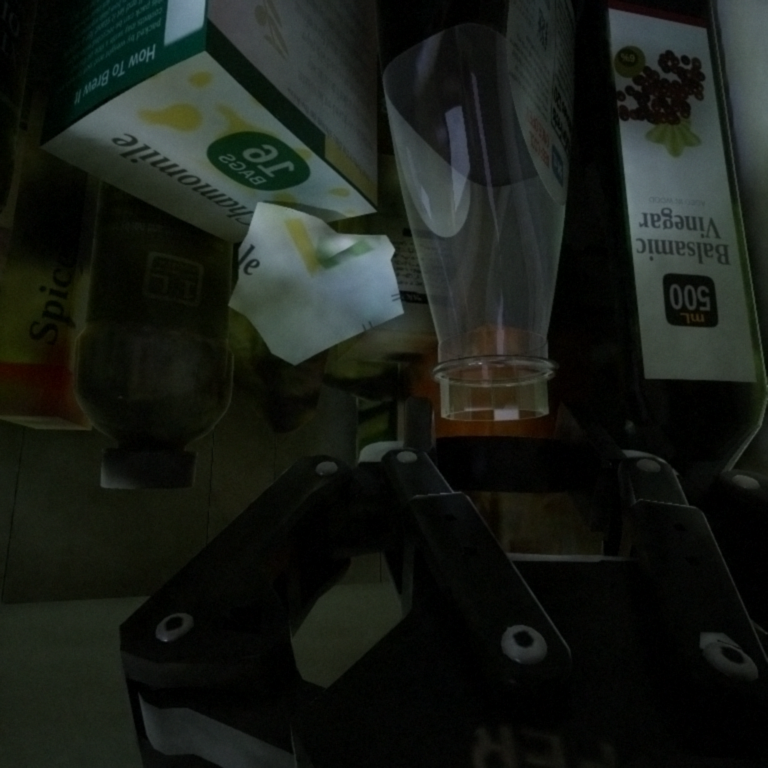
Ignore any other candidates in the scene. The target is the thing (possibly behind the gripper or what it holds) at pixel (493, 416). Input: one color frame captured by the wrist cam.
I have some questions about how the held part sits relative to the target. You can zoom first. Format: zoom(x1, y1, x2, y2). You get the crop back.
zoom(420, 370, 640, 590)
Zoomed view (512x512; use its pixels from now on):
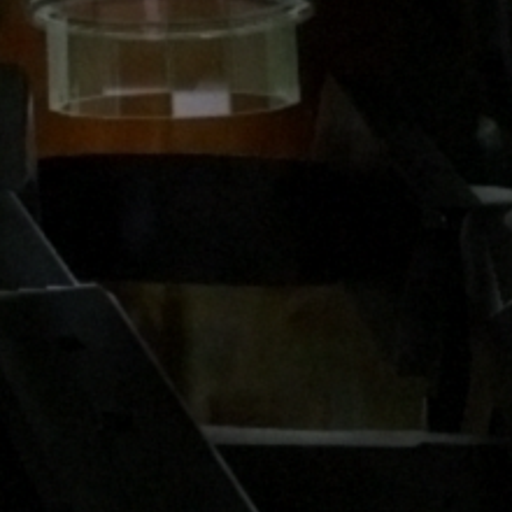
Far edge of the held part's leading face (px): (176, 169)
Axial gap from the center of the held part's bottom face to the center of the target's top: 7.9 mm
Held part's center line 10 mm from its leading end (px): (177, 239)
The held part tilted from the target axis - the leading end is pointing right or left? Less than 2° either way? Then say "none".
none
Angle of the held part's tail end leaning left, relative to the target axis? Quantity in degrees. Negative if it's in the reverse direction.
1
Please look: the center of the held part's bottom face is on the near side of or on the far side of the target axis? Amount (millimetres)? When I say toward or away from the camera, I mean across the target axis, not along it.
Unclear from this view: probably between 17.0 mm to the near side and 5.0 mm to the near side. I'd look again from closer, or from another side.
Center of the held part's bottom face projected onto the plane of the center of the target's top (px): (174, 101)
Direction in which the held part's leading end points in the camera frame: [0.02, -0.99, 0.16]
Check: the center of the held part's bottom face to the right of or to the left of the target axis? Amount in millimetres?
0.4 mm right
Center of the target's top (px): (171, 107)
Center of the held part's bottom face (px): (176, 161)
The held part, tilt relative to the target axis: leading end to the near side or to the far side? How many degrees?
1° to the near side
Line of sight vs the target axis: 83°
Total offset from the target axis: 6.5 mm
